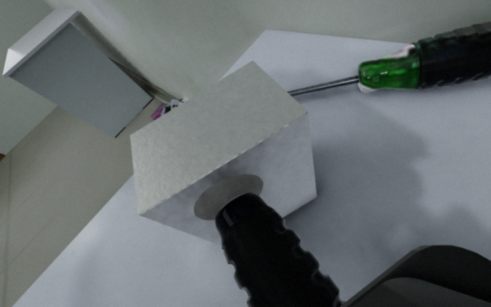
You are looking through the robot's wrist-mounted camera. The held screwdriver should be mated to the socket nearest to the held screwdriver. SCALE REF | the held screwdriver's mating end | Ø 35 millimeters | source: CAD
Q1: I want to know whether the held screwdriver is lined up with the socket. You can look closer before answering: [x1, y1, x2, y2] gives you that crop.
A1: [130, 87, 350, 307]
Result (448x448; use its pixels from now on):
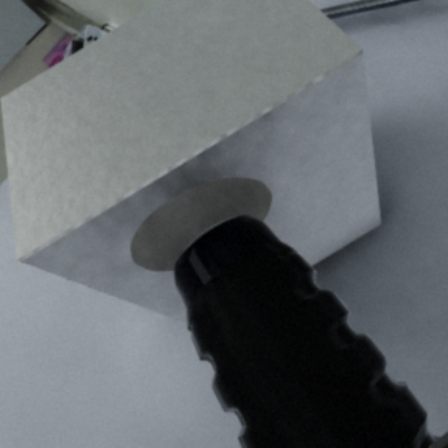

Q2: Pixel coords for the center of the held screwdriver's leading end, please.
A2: [210, 237]

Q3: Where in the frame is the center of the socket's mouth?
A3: [205, 228]

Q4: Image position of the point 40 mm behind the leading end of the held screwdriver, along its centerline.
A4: [306, 385]

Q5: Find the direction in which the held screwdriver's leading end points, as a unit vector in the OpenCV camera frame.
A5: [-0.55, -0.68, 0.48]

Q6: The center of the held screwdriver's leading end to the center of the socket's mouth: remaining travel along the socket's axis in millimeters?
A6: 1 mm

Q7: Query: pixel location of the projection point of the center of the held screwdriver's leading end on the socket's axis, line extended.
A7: [206, 232]

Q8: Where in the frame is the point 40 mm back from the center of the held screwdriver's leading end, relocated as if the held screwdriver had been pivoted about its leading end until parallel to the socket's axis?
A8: [283, 399]

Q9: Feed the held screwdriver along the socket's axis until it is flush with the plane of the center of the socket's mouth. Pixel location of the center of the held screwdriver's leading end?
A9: [208, 233]

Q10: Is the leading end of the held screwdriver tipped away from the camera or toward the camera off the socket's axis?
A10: toward

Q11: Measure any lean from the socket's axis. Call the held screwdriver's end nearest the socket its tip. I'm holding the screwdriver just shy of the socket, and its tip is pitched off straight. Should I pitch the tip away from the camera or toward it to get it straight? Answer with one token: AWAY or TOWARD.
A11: AWAY

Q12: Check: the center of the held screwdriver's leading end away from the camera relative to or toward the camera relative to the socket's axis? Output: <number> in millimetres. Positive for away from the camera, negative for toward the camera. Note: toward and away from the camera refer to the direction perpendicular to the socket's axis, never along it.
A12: 3

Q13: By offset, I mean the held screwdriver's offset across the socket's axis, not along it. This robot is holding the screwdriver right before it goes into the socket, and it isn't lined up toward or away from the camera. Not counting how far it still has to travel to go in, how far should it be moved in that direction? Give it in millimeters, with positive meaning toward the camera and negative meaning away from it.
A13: +3 mm

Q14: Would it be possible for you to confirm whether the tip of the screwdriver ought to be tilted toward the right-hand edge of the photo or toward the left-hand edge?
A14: It ought to be tilted toward the right-hand edge.

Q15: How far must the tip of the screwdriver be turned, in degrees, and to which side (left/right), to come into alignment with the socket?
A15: 8 degrees, right
